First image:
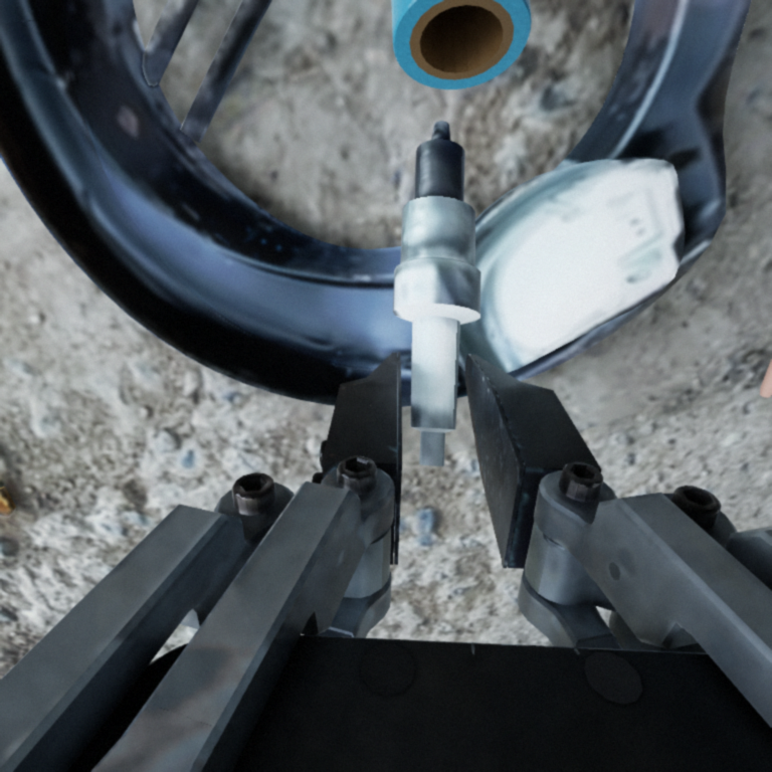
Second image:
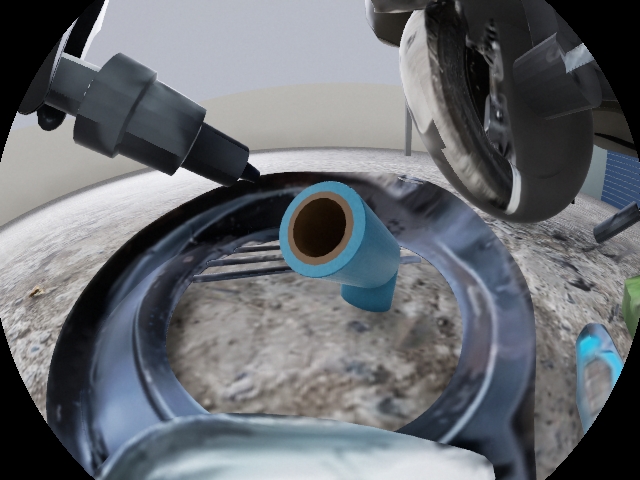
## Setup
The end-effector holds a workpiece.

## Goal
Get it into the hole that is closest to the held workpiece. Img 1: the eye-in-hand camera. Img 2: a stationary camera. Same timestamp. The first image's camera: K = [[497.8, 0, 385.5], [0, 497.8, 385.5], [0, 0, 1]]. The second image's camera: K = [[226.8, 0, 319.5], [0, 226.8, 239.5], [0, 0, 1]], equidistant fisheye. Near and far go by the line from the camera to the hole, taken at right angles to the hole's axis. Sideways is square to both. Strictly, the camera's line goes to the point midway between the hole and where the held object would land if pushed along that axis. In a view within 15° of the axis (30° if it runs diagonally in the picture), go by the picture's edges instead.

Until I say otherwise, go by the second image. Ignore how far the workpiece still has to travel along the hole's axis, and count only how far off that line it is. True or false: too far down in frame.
False
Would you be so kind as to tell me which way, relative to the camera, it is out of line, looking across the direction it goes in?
Away from the camera
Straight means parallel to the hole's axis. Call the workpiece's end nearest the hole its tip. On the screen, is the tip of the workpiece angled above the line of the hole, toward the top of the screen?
Yes
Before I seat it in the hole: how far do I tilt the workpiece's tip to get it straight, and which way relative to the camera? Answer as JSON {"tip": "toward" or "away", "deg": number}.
{"tip": "away", "deg": 3.1}
